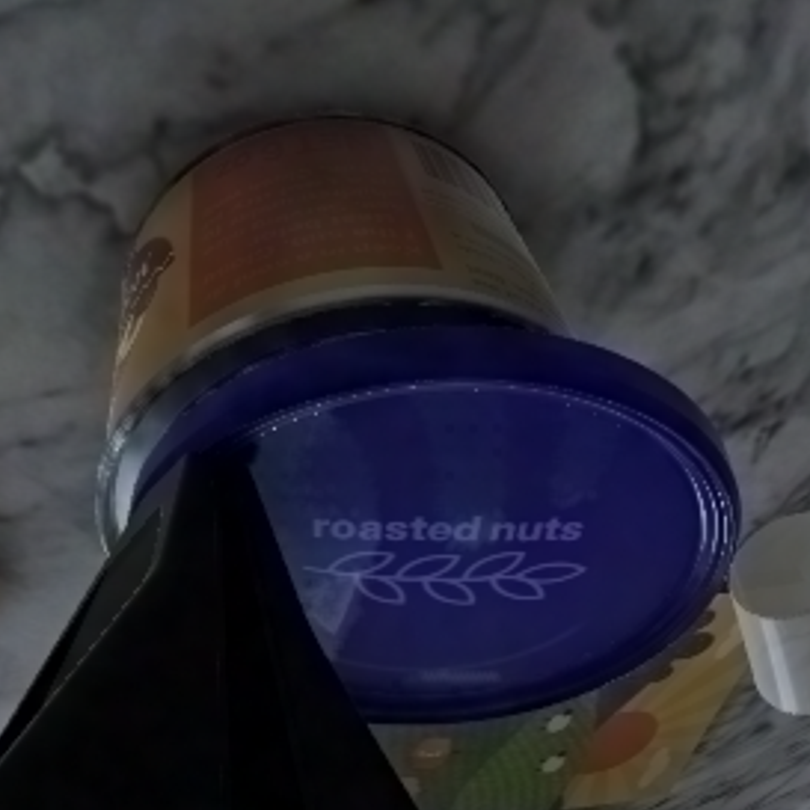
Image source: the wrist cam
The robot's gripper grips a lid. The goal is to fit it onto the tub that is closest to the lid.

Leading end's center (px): [435, 555]
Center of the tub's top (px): [368, 518]
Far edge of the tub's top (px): [403, 657]
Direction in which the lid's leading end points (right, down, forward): [0.08, -0.56, 0.82]
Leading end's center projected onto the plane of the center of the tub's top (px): [418, 491]

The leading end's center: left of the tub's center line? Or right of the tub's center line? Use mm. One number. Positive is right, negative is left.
9

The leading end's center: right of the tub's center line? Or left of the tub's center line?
Right

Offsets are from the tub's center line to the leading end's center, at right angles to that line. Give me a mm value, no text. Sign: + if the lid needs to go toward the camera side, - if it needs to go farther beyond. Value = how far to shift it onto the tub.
-4

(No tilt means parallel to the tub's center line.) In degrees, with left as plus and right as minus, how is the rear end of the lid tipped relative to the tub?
+9°

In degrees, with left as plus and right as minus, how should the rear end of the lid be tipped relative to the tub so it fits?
-9°

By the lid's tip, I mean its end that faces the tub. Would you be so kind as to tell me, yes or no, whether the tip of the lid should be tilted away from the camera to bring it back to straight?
Yes
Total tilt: 9 degrees
